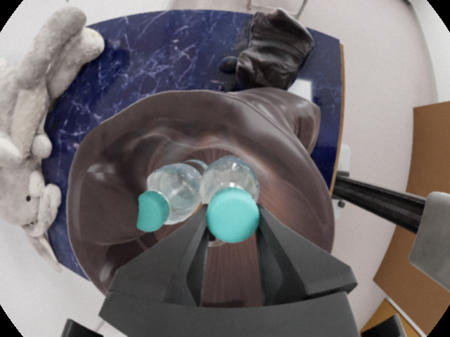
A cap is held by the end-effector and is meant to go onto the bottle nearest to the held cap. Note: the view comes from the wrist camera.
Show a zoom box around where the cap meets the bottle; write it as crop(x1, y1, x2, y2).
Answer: crop(190, 160, 290, 260)
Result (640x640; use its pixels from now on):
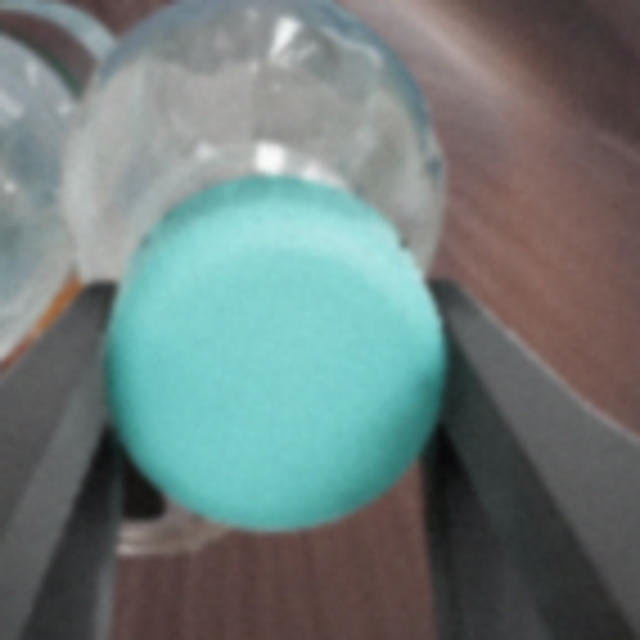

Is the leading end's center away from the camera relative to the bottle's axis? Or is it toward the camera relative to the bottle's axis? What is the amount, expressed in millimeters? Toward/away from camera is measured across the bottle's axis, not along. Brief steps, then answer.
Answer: Leading end at (271, 327), bottle at (249, 271)
Gap along the axis ≈ 26.9 mm
Pushed straight on, it lands at (269, 256)
Its miss has a component of 14.9 px toward the camera
Scale that way ≈ 7.82 px/mm
Offset = 14.9 / 7.82 = 1.9 mm
Answer: Toward, 1.9 mm
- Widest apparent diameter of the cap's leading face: 313 px
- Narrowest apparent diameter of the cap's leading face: 293 px
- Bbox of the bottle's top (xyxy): [118, 142, 380, 392]
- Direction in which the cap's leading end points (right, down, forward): [0.01, -0.08, 1.00]
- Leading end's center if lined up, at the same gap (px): (247, 345)
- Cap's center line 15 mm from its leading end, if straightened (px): (273, 382)
